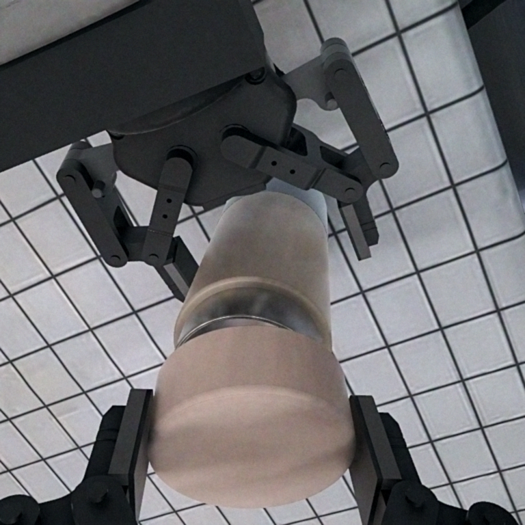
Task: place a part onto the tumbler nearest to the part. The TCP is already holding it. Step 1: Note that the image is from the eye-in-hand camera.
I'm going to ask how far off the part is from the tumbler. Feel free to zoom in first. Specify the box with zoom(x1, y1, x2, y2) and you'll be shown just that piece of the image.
zoom(110, 205, 430, 525)
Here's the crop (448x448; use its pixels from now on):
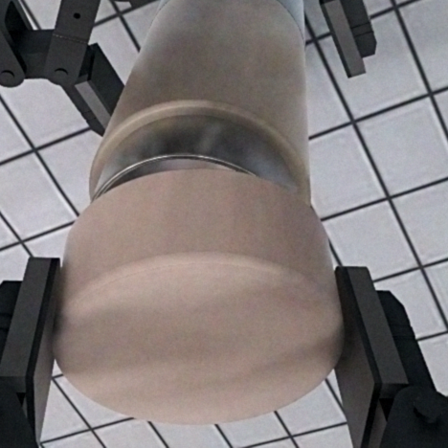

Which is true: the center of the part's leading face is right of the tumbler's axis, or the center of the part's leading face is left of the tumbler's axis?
right

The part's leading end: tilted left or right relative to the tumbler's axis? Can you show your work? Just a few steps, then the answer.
Leading end at [197, 259]
20 mm back along its center line: [198, 332]
If it were straight, that would be at [187, 319]
The difference has a component of 13.6 px right
At about 4.54 px/mm, that's 13.6 / 4.54 = 3.0 mm
Its tail end leans asin(3.0 / 20) = 9° that way, so its leading end points left
Final answer: left

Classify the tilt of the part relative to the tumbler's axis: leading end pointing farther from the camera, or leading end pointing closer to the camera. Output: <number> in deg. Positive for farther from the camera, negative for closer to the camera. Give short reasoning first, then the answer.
If it were straight, the part would be seen about 40° from end-on
It's seen about 52° from end-on
Its tail end leans 52 - 40 = 12° farther from the camera, so its leading end points closer to the camera
Final answer: -12

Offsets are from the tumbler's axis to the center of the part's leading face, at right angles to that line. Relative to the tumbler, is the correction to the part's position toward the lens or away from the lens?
Away from the lens

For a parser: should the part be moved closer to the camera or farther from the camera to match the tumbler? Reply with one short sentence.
It should be moved farther from the camera.
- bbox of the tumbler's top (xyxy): [83, 153, 298, 326]
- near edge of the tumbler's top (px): [205, 154]
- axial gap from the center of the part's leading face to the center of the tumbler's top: 13.2 mm
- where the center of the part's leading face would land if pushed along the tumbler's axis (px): [203, 225]
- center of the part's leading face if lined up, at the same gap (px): [183, 279]
